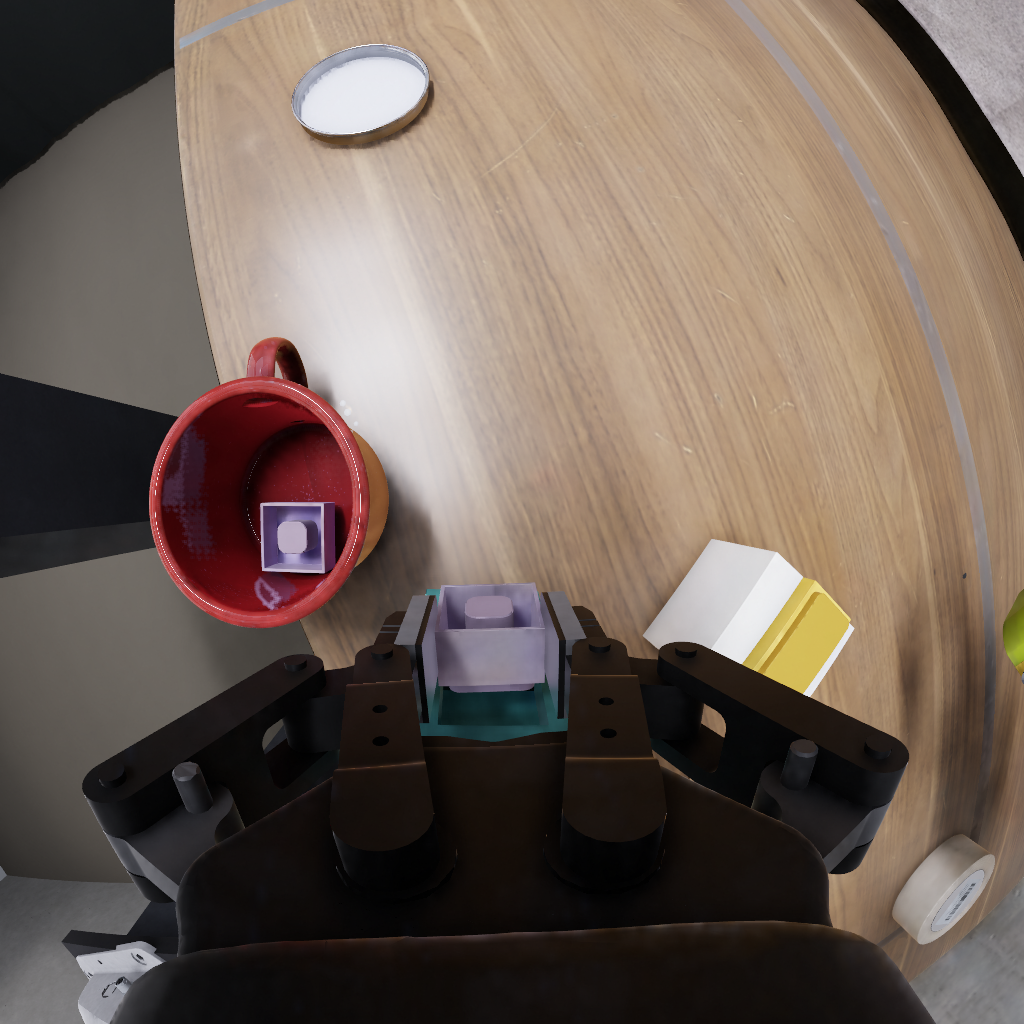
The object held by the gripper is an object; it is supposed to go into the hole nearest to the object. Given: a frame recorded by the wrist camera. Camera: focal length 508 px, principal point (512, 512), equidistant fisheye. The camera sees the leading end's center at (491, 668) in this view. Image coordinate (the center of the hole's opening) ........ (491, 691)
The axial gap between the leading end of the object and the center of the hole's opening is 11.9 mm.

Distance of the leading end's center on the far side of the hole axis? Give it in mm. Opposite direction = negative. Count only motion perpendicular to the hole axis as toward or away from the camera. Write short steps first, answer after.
Leading end at (491, 668), hole at (491, 691)
Gap along the axis ≈ 11.9 mm
Pushed straight in, it lands at (490, 696)
Its miss has a component of 4.8 px nearer to the camera
Scale that way ≈ 1.8 px/mm
Offset = 4.8 / 1.8 = 2.7 mm
Final answer: -2.7

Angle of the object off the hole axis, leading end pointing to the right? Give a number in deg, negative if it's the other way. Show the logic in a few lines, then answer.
Leading end at (491, 668)
20 mm back along its center line: (489, 615)
If it were straight, that would be at (493, 617)
The difference has a component of 4.2 px to the left
At about 3.21 px/mm, that's 4.2 / 3.21 = 1.3 mm
Its tail end leans asin(1.3 / 20) = 4° that way, so its leading end points to the right
Final answer: 4

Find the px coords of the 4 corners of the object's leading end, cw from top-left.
(452, 648), (528, 646), (535, 690), (448, 693)

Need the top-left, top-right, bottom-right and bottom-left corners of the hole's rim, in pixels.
(442, 661), (536, 661), (548, 724), (437, 724)

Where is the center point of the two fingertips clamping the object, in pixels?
(489, 632)

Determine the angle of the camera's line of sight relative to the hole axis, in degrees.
51°

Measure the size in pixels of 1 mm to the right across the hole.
2.9

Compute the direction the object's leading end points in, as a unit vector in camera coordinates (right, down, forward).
[0.01, 0.96, 0.29]

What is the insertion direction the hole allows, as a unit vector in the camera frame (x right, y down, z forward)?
[-0.05, 0.95, 0.32]

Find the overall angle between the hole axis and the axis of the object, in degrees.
4°
